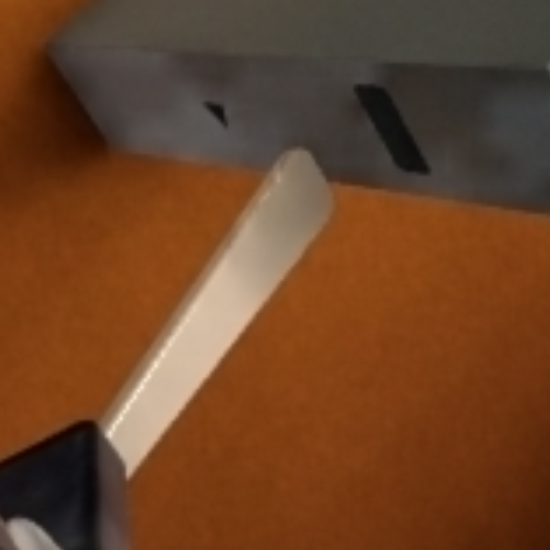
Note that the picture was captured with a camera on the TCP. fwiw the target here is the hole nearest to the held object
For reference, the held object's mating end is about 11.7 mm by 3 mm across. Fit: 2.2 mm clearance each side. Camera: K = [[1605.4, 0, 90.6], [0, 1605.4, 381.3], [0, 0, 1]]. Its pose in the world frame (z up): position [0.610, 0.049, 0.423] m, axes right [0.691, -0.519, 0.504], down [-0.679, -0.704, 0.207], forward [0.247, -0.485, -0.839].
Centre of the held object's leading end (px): (315, 173)
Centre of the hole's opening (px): (392, 129)
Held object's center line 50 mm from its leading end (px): (141, 412)
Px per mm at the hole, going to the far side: 3.4
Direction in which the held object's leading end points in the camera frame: [0.51, -0.67, 0.53]
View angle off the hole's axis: 62°
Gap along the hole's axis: 11.8 mm
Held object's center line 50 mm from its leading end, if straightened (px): (72, 412)
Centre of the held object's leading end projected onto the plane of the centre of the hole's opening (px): (368, 120)
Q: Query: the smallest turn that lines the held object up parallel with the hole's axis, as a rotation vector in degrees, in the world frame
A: [0, -19, 3]
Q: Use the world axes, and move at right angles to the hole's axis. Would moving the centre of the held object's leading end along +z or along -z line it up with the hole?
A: +z
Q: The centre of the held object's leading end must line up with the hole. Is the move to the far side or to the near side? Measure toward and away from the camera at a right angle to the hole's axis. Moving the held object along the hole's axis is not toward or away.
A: Near side
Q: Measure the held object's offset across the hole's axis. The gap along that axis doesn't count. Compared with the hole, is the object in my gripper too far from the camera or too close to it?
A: It's too far from the camera.
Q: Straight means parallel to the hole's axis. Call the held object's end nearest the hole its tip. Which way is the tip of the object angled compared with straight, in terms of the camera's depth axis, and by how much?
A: Away from the camera, 18°
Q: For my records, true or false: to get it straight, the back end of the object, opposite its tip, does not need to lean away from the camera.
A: False
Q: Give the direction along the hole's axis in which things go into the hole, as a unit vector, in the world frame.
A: [1.00, 0.00, 0.00]
